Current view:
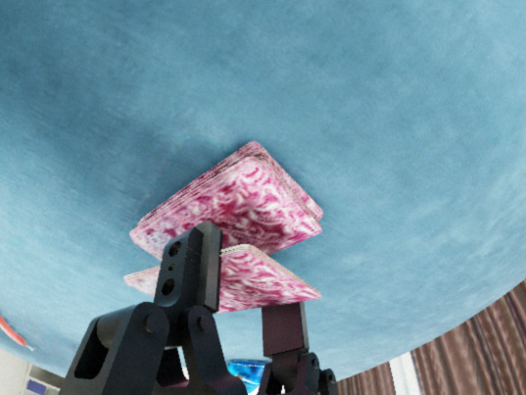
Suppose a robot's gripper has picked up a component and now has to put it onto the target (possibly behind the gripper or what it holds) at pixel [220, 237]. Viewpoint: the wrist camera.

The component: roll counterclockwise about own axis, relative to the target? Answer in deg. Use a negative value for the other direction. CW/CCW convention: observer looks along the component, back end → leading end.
1
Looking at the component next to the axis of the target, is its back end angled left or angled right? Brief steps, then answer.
Leading end at (218, 286)
10 mm back along its center line: (214, 305)
If it were straight, that would be at (216, 304)
The difference has a component of 2.2 px left
At about 2.13 px/mm, that's 2.2 / 2.13 = 1.0 mm
Its back end leans asin(1.0 / 10) = 6° that way, so its leading end points right
Answer: Left
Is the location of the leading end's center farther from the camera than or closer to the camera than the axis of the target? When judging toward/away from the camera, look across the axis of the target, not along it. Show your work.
Leading end at (218, 286), target at (220, 237)
Gap along the axis ≈ 25.2 mm
Pushed straight on, it lands at (220, 247)
Its miss has a component of 10.1 px farther from the camera
Scale that way ≈ 1.19 px/mm
Offset = 10.1 / 1.19 = 8.5 mm
Answer: Farther
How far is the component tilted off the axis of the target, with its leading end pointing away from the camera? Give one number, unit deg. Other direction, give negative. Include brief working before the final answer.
If it were straight, the component would be seen about 59° from end-on
It's seen about 70° from end-on
Its back end leans 70 - 59 = 11° farther from the camera, so its leading end points closer to the camera
Answer: -11
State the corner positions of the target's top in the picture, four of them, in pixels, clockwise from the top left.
(127, 237), (255, 157), (321, 231), (198, 286)
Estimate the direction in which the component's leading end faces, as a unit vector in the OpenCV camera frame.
[0.13, -0.72, 0.69]
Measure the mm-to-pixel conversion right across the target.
1.9
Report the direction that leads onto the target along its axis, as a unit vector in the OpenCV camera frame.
[0.02, -0.58, 0.82]
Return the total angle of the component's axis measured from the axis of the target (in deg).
13°
